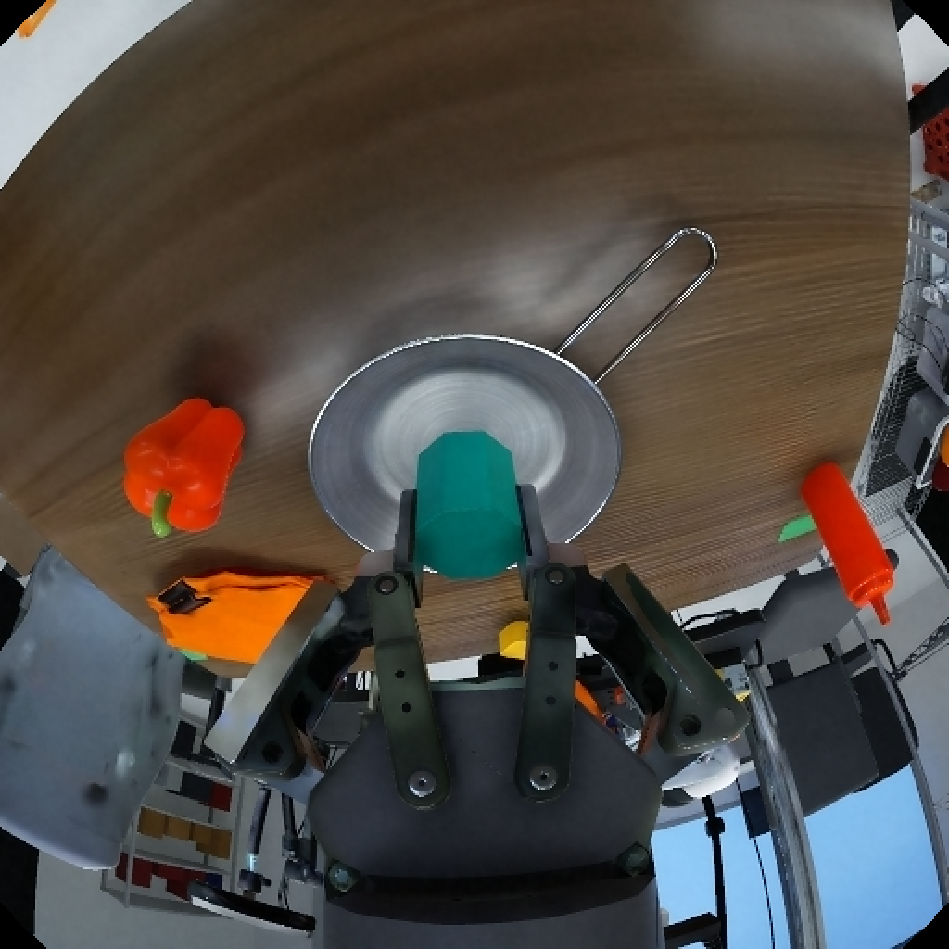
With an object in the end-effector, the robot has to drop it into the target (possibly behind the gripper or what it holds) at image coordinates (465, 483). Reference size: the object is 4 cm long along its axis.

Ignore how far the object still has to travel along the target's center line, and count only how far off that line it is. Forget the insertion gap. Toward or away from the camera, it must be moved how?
Away from the camera
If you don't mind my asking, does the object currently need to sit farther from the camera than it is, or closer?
farther
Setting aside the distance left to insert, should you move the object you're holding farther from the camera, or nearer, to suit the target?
Farther
